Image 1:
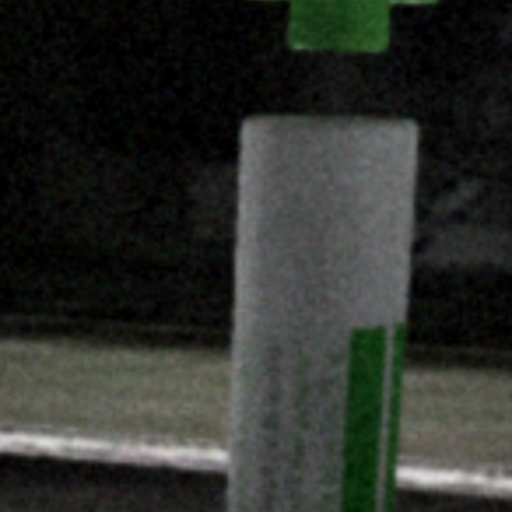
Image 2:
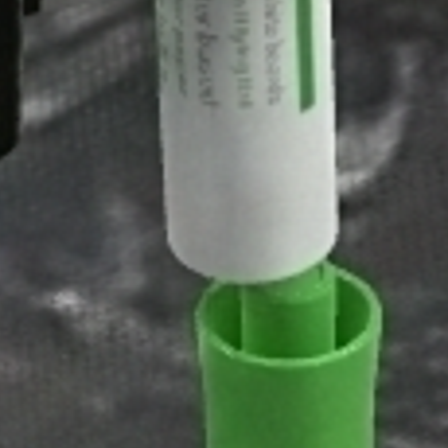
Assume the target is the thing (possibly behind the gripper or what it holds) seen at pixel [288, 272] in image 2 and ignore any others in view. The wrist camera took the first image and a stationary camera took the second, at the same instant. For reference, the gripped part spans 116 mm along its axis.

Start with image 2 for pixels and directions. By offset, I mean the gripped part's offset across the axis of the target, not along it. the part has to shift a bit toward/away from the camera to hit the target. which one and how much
away, 2.8 mm
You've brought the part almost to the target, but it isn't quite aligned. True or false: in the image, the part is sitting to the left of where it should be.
True
